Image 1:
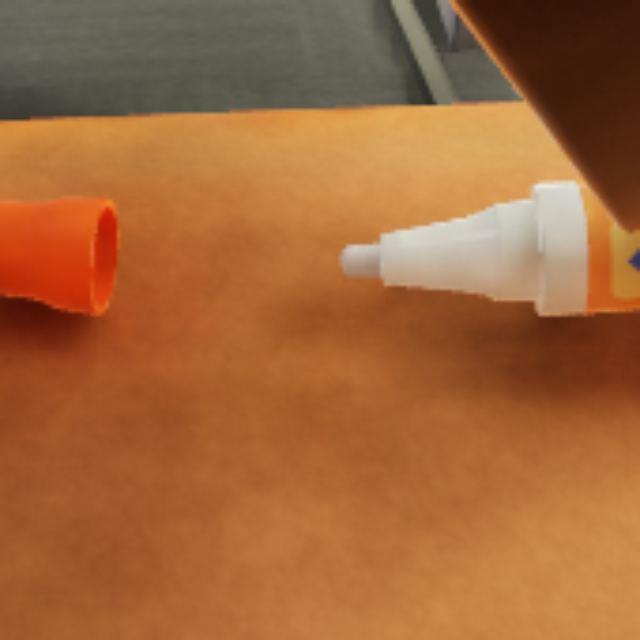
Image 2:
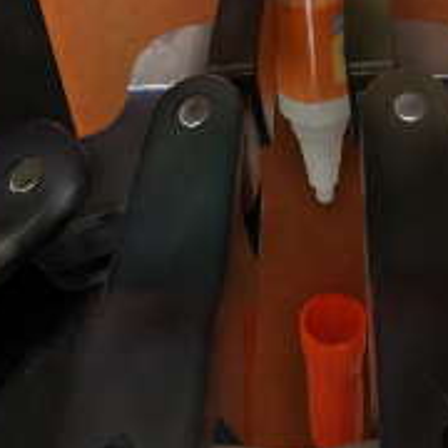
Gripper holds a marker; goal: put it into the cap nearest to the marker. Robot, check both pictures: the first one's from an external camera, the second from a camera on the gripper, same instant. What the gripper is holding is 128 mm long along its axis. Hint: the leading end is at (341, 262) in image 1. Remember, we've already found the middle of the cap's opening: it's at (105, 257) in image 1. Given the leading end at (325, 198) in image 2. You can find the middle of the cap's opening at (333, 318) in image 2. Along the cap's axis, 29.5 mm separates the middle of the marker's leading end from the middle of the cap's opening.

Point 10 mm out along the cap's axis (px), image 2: (331, 277)

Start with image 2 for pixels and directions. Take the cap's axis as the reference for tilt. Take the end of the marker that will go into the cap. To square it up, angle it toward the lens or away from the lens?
Toward the lens

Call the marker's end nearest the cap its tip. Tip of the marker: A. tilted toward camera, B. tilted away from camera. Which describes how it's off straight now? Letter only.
B

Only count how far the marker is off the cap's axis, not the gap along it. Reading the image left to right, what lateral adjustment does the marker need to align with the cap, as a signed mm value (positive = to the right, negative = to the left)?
+0.9 mm

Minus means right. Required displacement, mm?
-0.9 mm

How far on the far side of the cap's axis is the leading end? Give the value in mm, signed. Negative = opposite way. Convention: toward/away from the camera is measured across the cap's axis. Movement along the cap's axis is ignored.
-1.6

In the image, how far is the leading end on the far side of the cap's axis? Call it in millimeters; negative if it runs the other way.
-1.6
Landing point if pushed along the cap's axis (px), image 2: (329, 325)

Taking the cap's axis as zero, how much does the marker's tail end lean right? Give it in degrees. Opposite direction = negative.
-2

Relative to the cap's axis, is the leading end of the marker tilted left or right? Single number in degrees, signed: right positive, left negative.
2
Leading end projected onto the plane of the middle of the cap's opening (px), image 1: (105, 243)
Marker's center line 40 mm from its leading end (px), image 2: (313, 29)
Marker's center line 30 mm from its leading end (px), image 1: (585, 246)
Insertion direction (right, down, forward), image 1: [-0.99, -0.07, 0.09]
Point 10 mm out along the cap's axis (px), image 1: (183, 264)
